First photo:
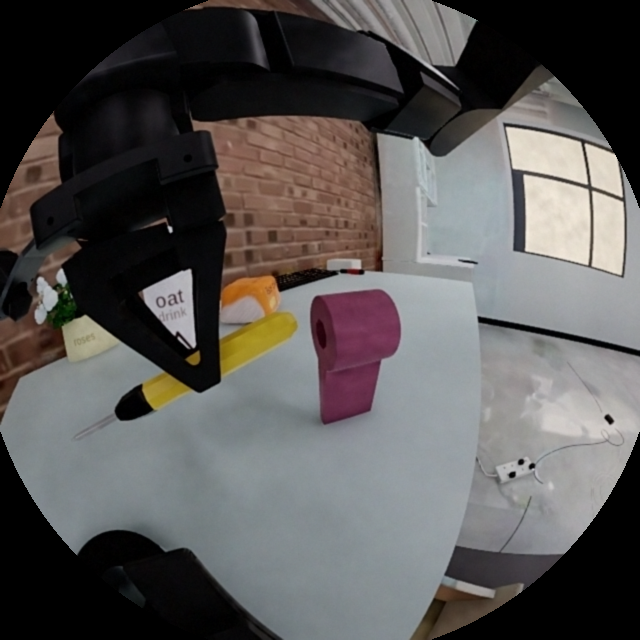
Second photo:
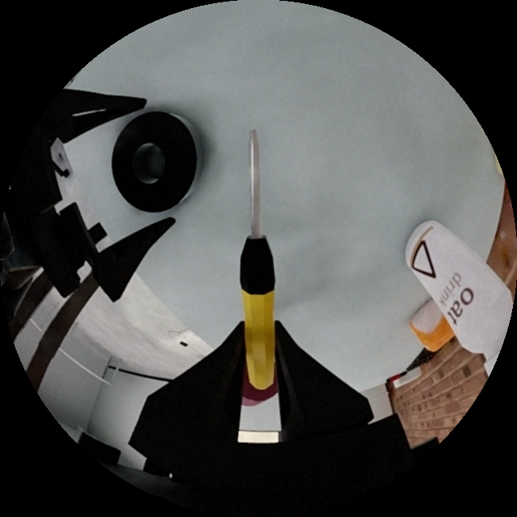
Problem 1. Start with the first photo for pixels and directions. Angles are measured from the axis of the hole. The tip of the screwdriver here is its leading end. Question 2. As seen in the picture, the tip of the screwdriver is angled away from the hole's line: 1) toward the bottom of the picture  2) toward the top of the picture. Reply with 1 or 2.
2
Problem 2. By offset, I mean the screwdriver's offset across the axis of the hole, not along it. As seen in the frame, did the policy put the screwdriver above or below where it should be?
Above
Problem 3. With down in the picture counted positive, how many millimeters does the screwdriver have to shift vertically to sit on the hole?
11 mm
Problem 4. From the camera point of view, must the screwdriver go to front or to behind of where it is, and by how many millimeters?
To behind, 4 mm
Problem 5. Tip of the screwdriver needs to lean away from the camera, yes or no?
No
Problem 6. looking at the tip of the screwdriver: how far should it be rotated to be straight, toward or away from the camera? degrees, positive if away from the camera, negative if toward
-10°
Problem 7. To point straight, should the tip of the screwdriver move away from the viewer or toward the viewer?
toward
